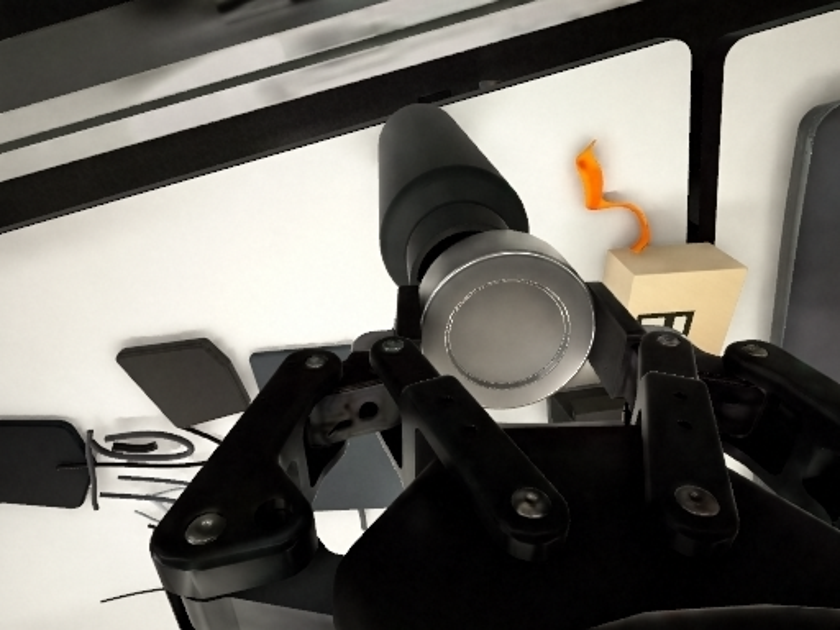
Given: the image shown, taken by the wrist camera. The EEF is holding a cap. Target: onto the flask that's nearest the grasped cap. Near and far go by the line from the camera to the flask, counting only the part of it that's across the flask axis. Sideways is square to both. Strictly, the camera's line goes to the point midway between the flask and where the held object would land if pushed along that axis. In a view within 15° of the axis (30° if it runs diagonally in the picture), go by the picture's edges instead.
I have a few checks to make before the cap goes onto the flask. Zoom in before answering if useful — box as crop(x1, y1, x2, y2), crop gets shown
crop(390, 150, 680, 440)
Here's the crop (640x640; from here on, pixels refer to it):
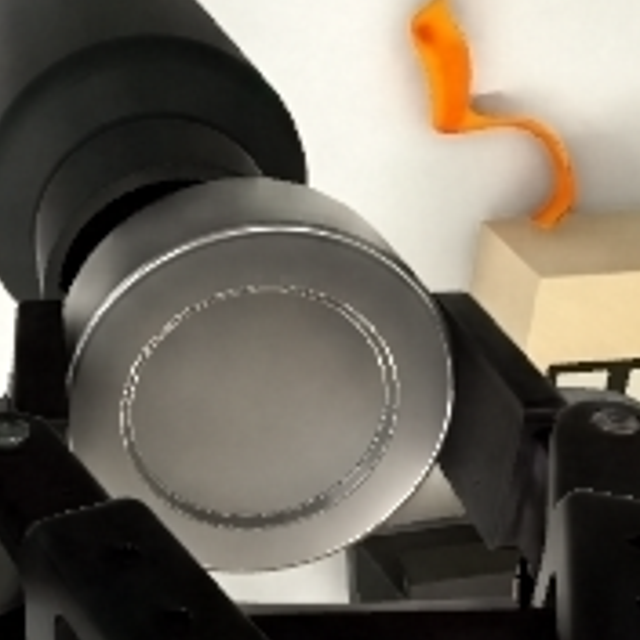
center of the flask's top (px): (174, 290)
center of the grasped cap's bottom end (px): (234, 349)
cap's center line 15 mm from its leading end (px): (251, 392)
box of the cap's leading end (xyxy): [56, 176, 413, 499]
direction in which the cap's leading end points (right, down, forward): [-0.02, -0.43, 0.90]
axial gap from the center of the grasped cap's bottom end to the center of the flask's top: 29 mm
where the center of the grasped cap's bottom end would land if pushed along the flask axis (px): (201, 272)
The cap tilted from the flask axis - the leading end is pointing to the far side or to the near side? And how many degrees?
far side, 5°
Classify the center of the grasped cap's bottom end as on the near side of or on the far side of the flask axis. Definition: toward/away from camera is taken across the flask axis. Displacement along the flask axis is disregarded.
near side
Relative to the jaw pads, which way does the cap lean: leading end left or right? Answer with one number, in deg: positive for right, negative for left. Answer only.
0
